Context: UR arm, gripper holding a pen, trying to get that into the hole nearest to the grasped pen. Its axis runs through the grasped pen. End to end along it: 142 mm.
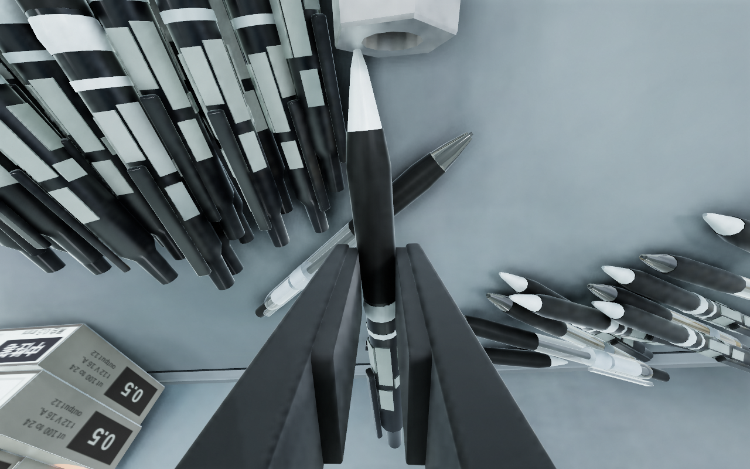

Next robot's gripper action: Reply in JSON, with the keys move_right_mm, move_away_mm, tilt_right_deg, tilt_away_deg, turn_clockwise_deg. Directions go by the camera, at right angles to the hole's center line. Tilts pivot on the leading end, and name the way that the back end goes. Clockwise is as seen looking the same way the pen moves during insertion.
{"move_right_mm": 6.9, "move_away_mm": -2.2, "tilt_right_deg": -4, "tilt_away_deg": -2, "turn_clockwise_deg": 0}

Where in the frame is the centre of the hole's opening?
(391, 42)

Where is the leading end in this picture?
(357, 50)

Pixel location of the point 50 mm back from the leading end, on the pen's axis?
(377, 261)

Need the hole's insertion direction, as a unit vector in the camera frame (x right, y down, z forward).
[-0.02, -0.92, -0.40]

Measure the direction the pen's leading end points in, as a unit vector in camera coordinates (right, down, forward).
[-0.09, -0.90, -0.42]

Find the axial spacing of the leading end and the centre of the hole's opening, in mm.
1 mm

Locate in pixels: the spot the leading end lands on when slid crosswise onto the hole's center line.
(391, 46)

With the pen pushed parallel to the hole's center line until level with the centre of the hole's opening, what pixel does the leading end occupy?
(356, 46)
